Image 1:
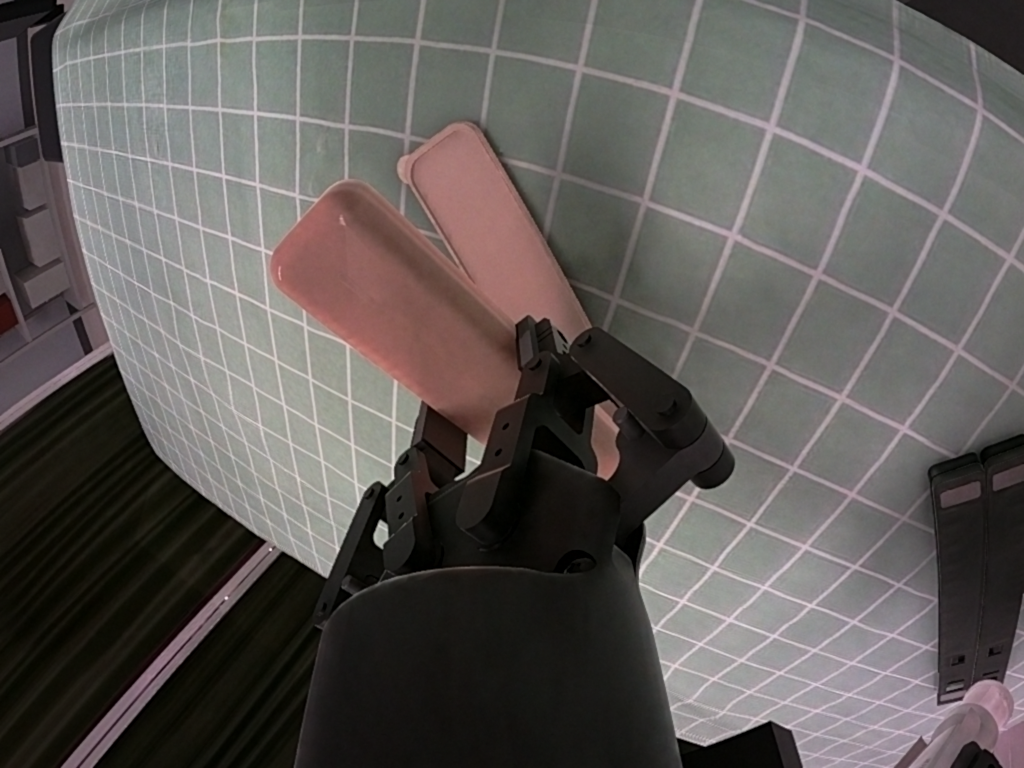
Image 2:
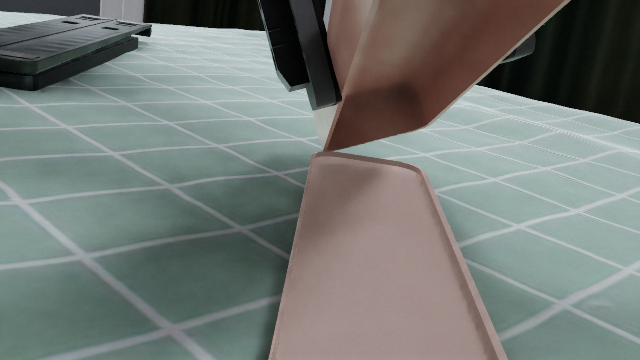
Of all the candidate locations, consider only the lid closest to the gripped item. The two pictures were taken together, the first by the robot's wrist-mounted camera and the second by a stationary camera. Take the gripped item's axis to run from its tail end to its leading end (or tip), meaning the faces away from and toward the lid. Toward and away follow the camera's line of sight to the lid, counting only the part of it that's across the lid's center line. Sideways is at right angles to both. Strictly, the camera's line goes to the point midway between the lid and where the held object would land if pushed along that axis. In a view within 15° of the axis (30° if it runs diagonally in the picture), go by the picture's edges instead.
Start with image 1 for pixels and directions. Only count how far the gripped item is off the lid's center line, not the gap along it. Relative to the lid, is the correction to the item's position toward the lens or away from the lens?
Toward the lens
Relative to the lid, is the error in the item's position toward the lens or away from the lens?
Away from the lens
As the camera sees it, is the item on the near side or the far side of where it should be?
the far side
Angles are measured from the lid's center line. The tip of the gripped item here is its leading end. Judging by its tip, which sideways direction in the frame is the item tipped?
Left
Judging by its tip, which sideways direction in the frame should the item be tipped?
Right
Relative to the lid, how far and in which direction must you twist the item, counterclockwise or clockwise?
Twist it 6° clockwise.
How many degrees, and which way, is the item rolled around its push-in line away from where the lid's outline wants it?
6° counterclockwise.
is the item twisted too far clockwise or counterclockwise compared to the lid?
counterclockwise
